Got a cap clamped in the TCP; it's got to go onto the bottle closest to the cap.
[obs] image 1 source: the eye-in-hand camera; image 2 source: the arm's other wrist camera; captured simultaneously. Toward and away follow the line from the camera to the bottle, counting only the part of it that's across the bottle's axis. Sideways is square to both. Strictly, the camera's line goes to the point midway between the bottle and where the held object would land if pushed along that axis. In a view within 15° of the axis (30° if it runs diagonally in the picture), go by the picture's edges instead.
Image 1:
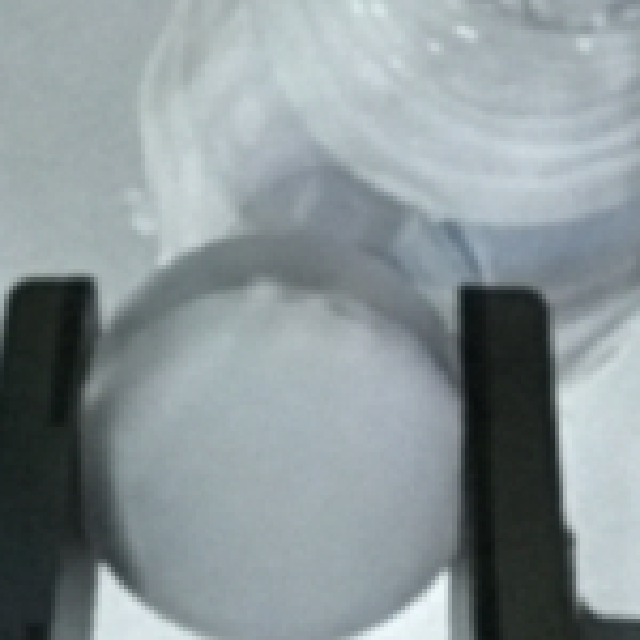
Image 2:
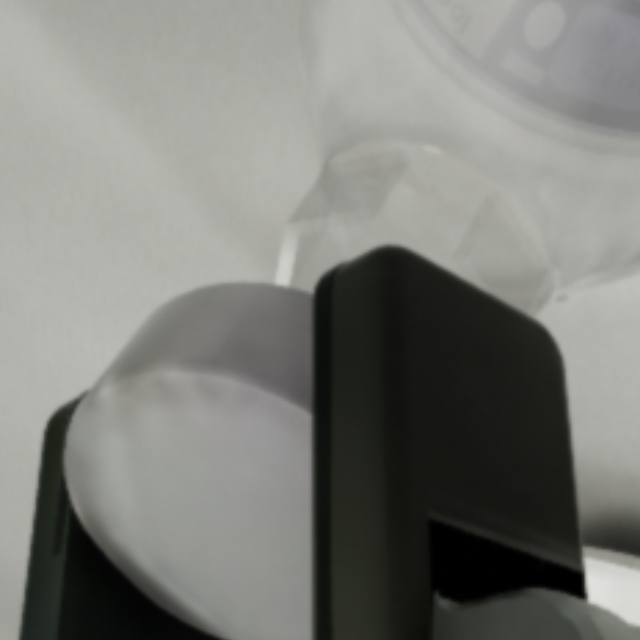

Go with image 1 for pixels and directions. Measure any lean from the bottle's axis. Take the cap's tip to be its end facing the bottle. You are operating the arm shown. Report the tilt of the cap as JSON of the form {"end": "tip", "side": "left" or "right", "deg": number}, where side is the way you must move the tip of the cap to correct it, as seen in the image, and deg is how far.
{"end": "tip", "side": "right", "deg": 9}
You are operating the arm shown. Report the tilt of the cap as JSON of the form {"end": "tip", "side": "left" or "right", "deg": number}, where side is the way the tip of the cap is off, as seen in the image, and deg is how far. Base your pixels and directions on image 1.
{"end": "tip", "side": "left", "deg": 9}
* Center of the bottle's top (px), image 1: [324, 345]
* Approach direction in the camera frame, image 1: [0.30, -0.44, 0.85]
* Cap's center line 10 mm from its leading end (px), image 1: [272, 465]
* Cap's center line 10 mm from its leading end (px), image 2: [243, 508]
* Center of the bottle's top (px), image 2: [390, 308]
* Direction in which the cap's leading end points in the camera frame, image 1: [0.09, -0.37, 0.92]
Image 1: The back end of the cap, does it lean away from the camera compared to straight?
No
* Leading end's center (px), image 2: [292, 423]
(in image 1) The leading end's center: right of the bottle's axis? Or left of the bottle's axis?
Left
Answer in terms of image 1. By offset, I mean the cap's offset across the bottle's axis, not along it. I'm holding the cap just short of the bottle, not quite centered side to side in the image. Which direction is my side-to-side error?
Leftward.
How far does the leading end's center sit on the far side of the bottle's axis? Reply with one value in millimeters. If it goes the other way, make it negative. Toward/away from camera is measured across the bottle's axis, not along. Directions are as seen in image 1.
-2.3
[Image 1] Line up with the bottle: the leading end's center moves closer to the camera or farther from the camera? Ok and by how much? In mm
Farther, 2.3 mm
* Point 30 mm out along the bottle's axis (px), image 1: [231, 533]
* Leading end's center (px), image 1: [277, 408]
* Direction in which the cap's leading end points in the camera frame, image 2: [0.32, -0.53, 0.79]
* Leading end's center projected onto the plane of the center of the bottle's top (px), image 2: [372, 289]
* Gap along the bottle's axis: 15.9 mm
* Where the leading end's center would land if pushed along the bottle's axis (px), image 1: [323, 317]
